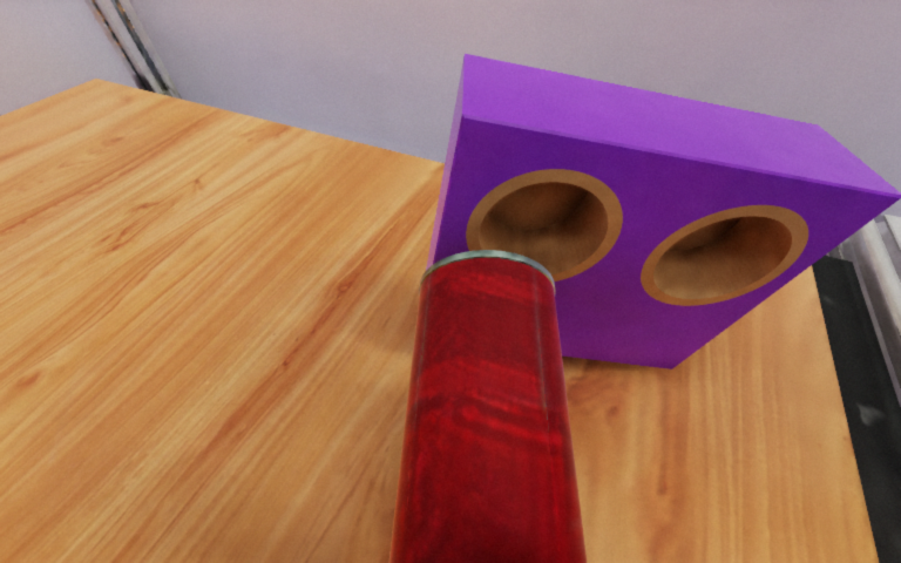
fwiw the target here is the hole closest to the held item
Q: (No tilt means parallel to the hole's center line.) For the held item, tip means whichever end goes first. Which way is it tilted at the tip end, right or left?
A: right
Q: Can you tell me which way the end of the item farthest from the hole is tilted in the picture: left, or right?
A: Left
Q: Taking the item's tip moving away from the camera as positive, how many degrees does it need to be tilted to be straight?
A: 6°
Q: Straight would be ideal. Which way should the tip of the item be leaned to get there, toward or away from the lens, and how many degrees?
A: Away from the lens, 6°
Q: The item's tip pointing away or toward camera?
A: toward
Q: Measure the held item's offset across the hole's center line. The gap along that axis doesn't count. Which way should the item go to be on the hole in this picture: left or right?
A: right
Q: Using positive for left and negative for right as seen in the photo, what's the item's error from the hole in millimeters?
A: +19.0 mm
